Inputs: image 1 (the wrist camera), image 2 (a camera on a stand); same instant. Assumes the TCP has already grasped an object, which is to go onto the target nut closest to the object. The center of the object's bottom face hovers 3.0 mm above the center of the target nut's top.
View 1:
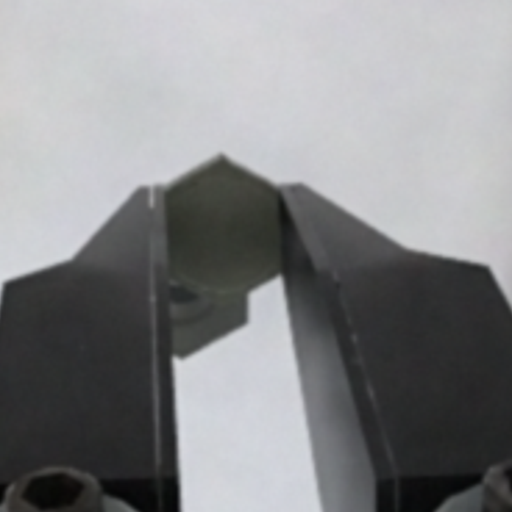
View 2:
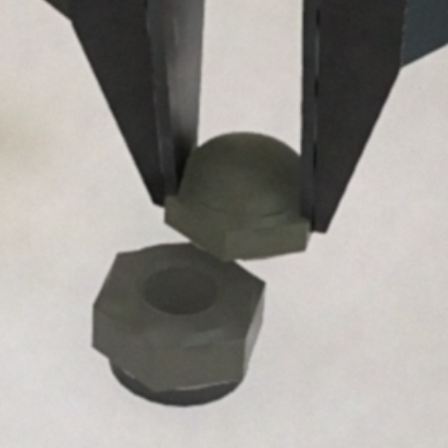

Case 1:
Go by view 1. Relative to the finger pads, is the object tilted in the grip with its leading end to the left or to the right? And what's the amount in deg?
0°
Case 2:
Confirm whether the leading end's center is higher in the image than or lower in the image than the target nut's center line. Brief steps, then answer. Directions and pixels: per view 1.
Leading end at [219, 225], target nut at [181, 288]
Gap along the axis ≈ 3.0 mm
Pushed straight on, it lands at [218, 218]
Its miss has a component of 69.9 px toward the top of the picture
Scale that way ≈ 9.42 px/mm
Offset = 69.9 / 9.42 = 7.4 mm
=> higher
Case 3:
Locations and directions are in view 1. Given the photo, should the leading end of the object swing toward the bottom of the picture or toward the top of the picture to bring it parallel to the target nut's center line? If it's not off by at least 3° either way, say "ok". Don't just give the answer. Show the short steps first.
Leading end at [219, 225]
10 mm back along its center line: [226, 247]
If it were straight, that would be at [225, 248]
The difference has a component of 0.7 px toward the top of the picture
At about 10.42 px/mm, that's 0.7 / 10.42 = 0.1 mm
Its rear end leans asin(0.1 / 10) = 1° that way, so its leading end points toward the bottom of the picture
=> ok
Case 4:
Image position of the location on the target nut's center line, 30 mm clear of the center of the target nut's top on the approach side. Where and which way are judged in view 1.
[192, 383]
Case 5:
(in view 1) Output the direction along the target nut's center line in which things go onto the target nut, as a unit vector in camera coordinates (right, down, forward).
[0.05, -0.15, 0.99]
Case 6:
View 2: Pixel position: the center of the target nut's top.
[181, 286]
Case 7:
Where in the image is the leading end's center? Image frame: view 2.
[242, 220]
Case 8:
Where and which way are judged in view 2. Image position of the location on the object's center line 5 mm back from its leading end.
[246, 175]
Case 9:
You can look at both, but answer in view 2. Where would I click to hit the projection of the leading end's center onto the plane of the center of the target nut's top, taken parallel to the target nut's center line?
[240, 246]
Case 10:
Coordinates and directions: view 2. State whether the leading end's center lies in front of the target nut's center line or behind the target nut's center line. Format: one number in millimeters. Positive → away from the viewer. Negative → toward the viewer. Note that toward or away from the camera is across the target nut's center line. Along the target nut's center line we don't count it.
6.5
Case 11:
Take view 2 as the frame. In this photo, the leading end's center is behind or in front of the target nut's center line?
behind
